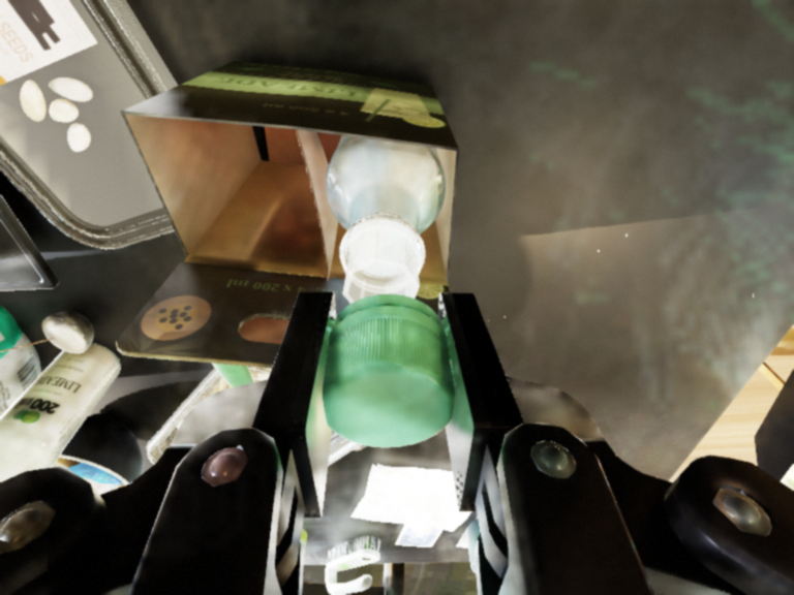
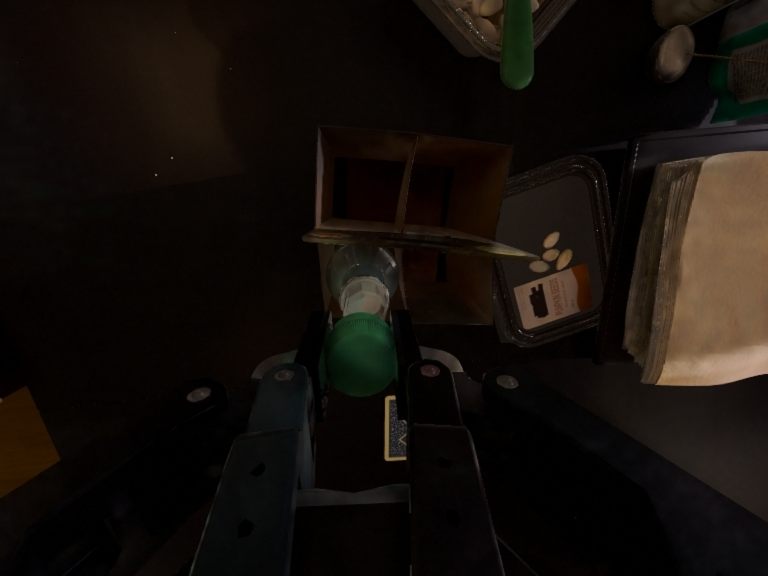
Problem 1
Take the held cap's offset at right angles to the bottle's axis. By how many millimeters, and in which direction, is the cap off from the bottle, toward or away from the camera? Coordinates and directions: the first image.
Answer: 4.0 mm toward the camera
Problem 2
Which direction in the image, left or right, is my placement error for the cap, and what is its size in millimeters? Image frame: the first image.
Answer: Right, 2.1 mm
